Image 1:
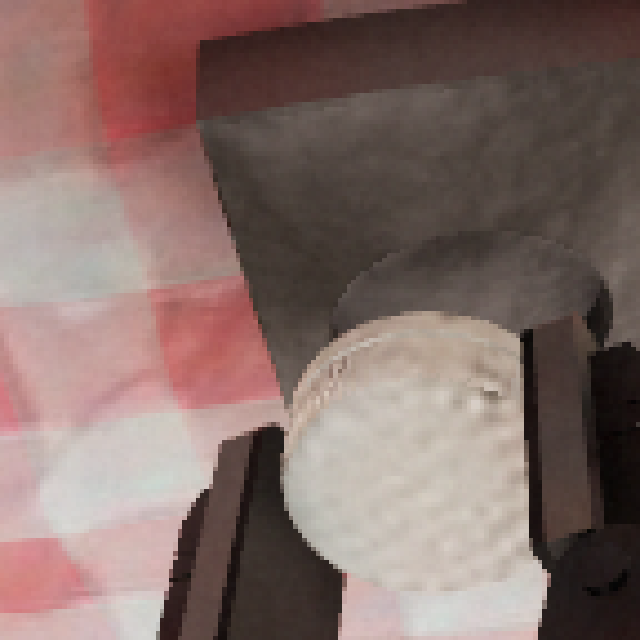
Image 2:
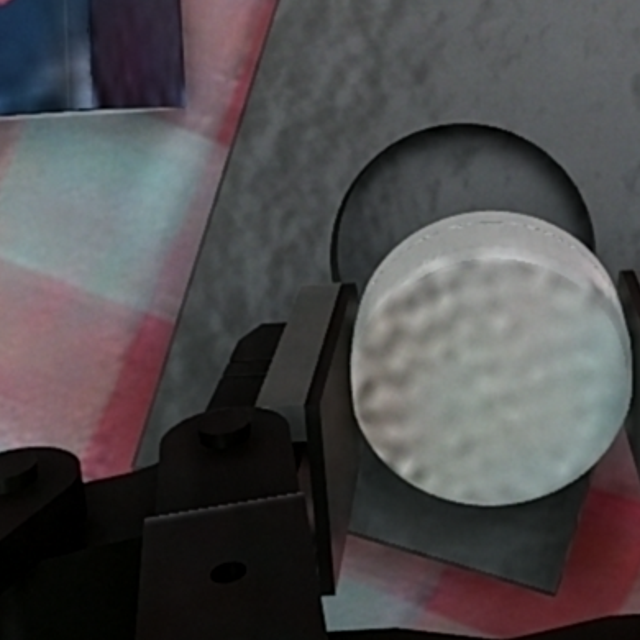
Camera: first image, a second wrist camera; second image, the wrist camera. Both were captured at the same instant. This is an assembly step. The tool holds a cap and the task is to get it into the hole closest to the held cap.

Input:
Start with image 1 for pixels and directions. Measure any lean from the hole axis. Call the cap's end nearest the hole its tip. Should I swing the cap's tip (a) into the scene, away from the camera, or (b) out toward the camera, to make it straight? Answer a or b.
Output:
b

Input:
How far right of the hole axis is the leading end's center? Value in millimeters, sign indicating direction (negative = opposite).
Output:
-6.7

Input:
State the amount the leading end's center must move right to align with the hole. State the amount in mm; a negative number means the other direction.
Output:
+6.7

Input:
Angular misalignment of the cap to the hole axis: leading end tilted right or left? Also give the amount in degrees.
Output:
Right, 6°

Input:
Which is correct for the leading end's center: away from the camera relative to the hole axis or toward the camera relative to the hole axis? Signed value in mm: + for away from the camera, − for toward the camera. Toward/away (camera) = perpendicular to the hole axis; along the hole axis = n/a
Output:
-7.0

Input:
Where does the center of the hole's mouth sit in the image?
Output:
x=471, y=330

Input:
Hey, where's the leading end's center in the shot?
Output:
x=432, y=426

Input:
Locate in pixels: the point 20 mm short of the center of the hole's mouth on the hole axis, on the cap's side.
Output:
x=488, y=449

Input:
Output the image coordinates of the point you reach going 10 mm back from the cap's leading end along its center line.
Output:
x=429, y=480

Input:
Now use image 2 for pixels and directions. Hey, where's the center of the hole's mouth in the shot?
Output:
x=463, y=256

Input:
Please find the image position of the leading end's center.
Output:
x=490, y=336

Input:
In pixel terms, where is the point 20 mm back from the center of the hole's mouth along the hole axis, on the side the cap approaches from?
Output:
x=458, y=271

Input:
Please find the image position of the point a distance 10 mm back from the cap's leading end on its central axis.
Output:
x=491, y=371

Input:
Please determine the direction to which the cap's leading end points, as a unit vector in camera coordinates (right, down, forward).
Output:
[-0.04, -0.27, 0.96]

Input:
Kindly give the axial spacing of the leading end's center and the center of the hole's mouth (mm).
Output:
20.1 mm

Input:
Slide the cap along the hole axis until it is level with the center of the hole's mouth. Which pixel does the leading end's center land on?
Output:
x=491, y=314

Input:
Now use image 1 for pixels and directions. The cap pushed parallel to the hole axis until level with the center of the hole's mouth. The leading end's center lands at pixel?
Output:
x=418, y=305

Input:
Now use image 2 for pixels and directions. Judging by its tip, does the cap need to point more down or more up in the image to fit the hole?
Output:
down

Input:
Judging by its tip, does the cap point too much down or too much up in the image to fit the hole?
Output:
up
